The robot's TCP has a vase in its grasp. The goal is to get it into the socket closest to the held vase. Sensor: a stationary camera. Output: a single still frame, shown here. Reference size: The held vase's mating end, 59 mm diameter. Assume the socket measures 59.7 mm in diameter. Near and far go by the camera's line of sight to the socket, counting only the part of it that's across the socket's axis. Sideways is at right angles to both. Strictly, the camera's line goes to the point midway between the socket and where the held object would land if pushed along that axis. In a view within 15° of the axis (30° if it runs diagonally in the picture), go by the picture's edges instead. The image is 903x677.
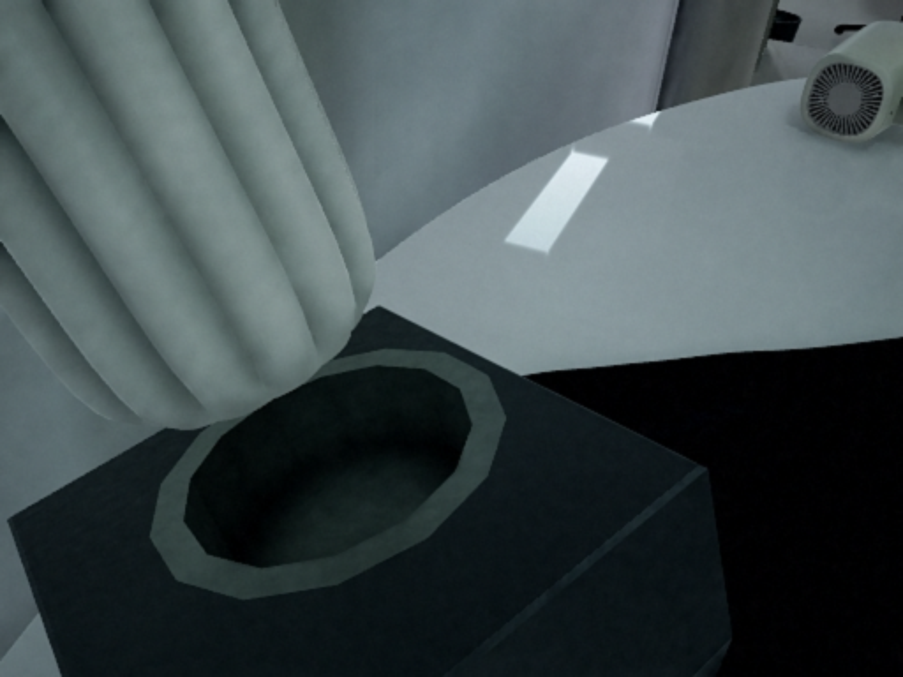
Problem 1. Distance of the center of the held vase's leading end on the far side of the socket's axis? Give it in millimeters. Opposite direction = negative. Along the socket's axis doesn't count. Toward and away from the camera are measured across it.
-1.4
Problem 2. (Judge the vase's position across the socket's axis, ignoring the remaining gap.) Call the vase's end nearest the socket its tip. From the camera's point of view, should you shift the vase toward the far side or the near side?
The far side
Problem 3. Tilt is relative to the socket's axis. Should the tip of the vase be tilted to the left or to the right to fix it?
The tip should be tilted to the left.
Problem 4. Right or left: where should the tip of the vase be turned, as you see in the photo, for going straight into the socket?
left
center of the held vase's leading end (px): x=249, y=347
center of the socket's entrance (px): x=327, y=452
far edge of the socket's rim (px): x=295, y=386
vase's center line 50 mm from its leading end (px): x=97, y=81
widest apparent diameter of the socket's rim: 303 px
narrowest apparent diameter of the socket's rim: 168 px
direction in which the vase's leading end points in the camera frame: [0.33, 0.80, 0.51]
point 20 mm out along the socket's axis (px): x=290, y=370
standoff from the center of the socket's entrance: 28.4 mm
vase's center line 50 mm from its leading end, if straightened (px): x=121, y=72
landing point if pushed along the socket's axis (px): x=305, y=466
